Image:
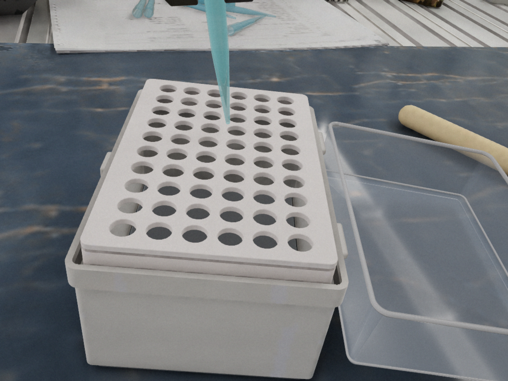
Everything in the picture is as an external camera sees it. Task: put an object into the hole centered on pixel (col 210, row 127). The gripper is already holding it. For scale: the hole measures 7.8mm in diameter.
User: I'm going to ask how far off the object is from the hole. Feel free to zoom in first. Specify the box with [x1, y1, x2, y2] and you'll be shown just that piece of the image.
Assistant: [160, 30, 300, 170]
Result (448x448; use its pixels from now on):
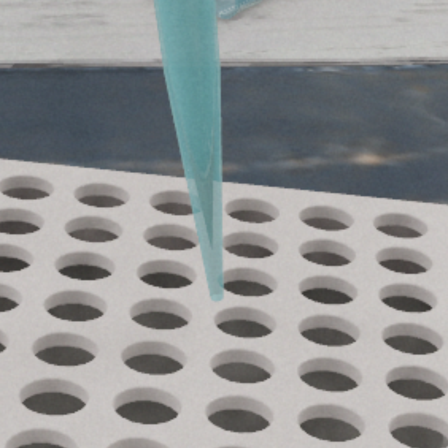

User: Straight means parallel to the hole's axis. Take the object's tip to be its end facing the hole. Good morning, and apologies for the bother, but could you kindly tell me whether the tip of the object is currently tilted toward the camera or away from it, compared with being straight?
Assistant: Away

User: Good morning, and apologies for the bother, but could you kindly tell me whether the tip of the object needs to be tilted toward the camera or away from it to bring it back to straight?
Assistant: Toward

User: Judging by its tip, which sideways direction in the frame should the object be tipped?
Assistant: Left

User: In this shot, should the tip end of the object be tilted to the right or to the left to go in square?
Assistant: It should be tilted to the left.

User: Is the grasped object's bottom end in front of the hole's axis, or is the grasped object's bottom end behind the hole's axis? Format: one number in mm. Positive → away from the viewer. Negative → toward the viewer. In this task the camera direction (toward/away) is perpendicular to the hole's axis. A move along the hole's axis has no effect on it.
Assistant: -2.2

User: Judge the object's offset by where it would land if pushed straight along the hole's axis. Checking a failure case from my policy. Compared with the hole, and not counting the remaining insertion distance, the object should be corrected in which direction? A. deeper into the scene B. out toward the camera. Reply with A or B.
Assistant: A

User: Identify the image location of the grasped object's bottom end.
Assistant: (217, 297)

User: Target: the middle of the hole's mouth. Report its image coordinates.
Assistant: (160, 313)

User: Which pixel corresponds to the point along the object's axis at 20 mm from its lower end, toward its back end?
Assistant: (201, 156)

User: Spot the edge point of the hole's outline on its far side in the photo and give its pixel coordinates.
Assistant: (162, 297)

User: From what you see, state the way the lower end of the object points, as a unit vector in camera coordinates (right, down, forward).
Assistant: [0.05, 0.71, 0.70]

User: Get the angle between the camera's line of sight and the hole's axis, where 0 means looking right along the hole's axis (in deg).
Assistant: 60°

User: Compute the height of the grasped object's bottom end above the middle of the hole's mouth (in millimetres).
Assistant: 4.1 mm

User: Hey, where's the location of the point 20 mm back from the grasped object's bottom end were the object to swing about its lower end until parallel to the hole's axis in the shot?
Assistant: (230, 145)

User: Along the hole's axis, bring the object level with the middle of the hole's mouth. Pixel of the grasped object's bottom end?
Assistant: (214, 326)
